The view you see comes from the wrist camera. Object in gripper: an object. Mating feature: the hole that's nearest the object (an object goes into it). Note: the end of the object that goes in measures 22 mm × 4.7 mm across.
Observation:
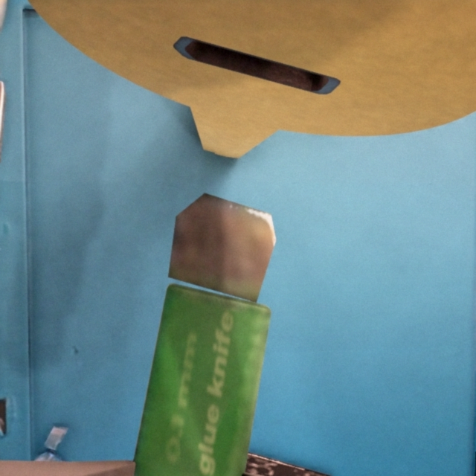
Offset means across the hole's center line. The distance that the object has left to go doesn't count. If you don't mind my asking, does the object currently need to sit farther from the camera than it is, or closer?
closer
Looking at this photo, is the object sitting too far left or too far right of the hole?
It's sitting too far right.
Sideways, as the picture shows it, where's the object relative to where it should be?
Too far right
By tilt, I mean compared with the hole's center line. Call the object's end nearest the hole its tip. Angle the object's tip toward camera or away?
toward
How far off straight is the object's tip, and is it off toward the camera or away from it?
2°, away from the camera
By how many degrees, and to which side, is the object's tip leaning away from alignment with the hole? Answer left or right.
2 degrees, left
